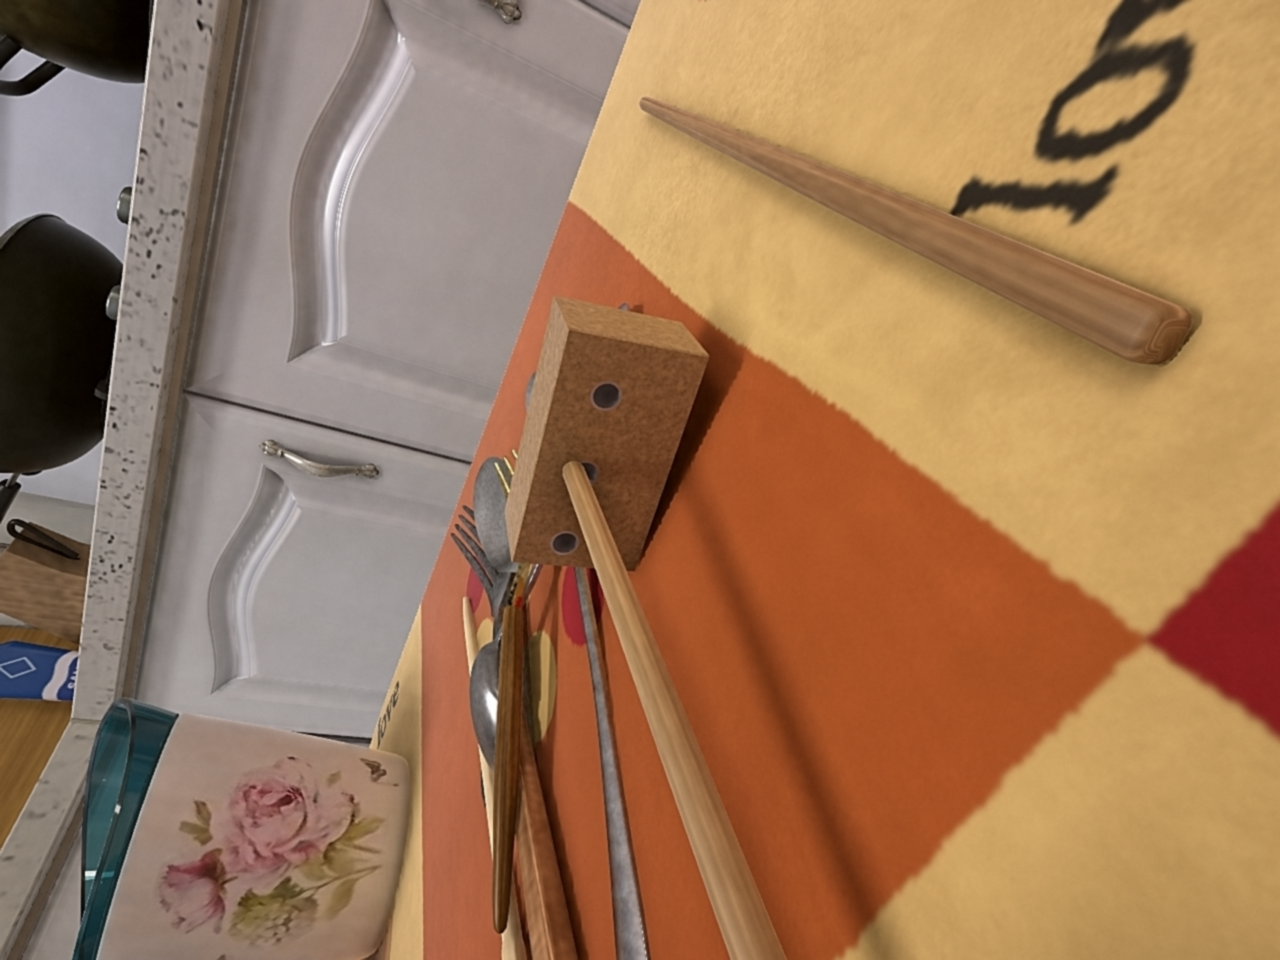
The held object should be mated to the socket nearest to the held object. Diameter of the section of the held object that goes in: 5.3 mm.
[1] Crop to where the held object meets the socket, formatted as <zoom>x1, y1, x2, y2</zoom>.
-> <zoom>520, 420, 640, 540</zoom>
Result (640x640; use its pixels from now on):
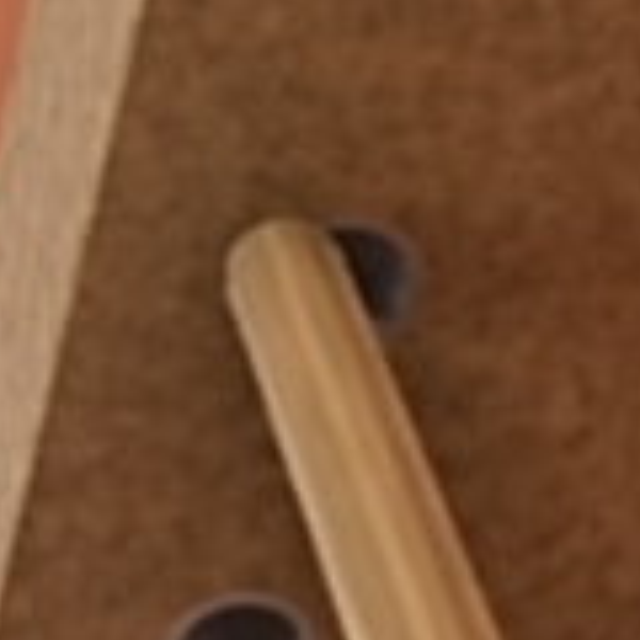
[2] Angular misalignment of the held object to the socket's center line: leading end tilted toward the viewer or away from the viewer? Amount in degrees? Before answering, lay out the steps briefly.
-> If it were straight, the held object would be seen about 32° from end-on
It's seen about 40° from end-on
Its tail end leans 40 - 32 = 8° away from the viewer, so its leading end points toward the viewer
So: 8° toward
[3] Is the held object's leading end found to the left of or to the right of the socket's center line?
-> left
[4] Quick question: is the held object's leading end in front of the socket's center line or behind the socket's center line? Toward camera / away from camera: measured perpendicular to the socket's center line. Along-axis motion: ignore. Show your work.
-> Leading end at [278, 256], socket at [343, 287]
Gap along the axis ≈ 0.6 mm
Pushed straight in, it lands at [275, 248]
Its miss has a component of 56.7 px toward the viewer
Scale that way ≈ 18.9 px/mm
Offset = 56.7 / 18.9 = 3.0 mm
So: in front
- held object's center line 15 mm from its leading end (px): [360, 472]
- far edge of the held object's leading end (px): [291, 299]
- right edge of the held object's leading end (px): [334, 236]
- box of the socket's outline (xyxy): [275, 227, 410, 345]
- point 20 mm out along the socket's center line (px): [428, 543]
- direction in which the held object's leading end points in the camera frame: [-0.30, -0.61, 0.74]
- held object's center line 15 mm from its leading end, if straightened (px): [335, 443]
